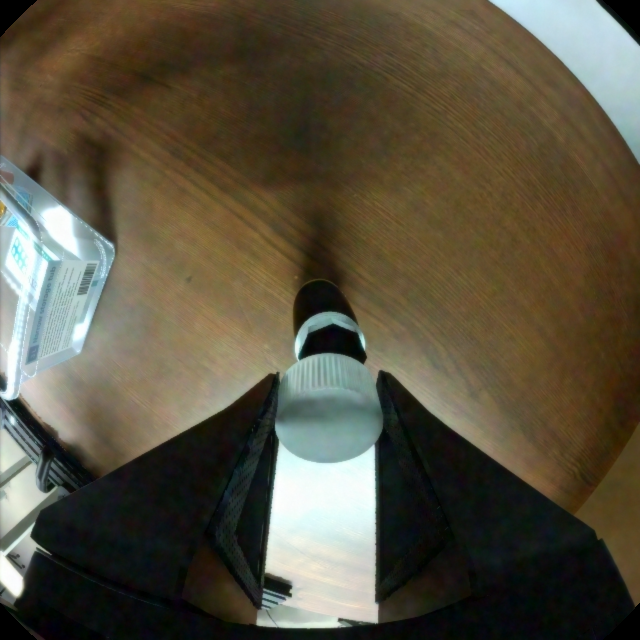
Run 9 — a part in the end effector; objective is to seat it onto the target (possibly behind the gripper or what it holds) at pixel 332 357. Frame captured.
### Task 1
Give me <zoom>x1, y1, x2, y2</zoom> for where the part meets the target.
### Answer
<zoom>240, 260, 450, 470</zoom>
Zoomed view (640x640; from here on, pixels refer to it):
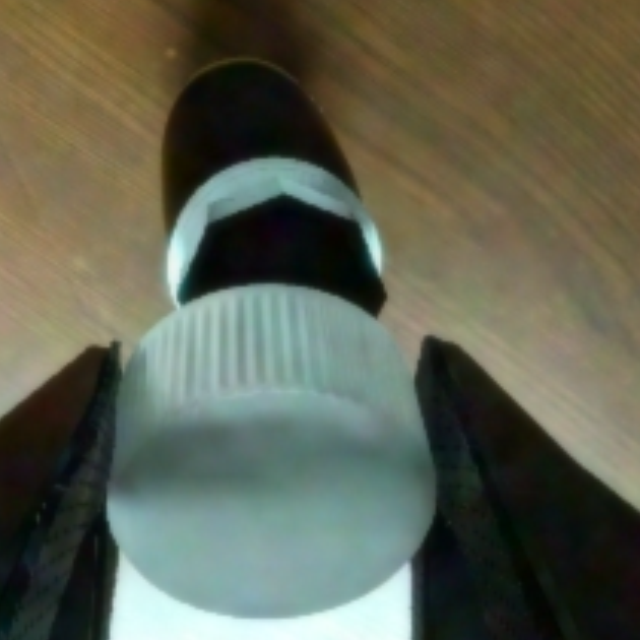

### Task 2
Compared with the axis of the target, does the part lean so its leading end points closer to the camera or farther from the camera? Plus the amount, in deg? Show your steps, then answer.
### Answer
If it were straight, the part would be seen about 24° from end-on
It's seen about 38° from end-on
Its tail end leans 38 - 24 = 14° farther from the camera, so its leading end points closer to the camera
Answer: closer, 14°

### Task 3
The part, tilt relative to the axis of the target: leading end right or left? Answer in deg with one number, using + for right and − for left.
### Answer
+3

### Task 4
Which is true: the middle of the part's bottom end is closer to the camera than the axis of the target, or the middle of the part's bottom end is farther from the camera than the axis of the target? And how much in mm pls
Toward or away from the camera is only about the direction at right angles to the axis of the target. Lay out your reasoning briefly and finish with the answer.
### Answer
Leading end at x=266, y=411, target at x=283, y=297
Gap along the axis ≈ 17.2 mm
Pushed straight on, it lands at x=259, y=354
Its miss has a component of 51.9 px farther from the camera
Scale that way ≈ 7.88 px/mm
Offset = 51.9 / 7.88 = 6.6 mm
Answer: farther, 6.6 mm

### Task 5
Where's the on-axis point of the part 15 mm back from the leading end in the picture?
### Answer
x=273, y=512

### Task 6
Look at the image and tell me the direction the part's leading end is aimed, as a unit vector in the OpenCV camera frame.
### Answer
[-0.02, -0.40, 0.92]
